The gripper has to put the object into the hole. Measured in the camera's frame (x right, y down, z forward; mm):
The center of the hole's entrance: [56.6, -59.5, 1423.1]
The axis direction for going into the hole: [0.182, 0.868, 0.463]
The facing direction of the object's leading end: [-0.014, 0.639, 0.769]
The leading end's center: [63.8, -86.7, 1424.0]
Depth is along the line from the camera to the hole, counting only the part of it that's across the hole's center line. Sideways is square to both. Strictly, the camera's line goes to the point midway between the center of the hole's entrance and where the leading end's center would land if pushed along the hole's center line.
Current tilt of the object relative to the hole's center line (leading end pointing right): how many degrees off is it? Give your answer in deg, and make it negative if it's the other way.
-10
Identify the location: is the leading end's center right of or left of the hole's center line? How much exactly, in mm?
right, 12 mm
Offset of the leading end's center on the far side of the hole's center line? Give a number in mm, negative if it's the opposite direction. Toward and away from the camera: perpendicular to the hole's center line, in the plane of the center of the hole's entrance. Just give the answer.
13
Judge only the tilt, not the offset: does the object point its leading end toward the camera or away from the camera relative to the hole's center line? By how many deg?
away, 23°
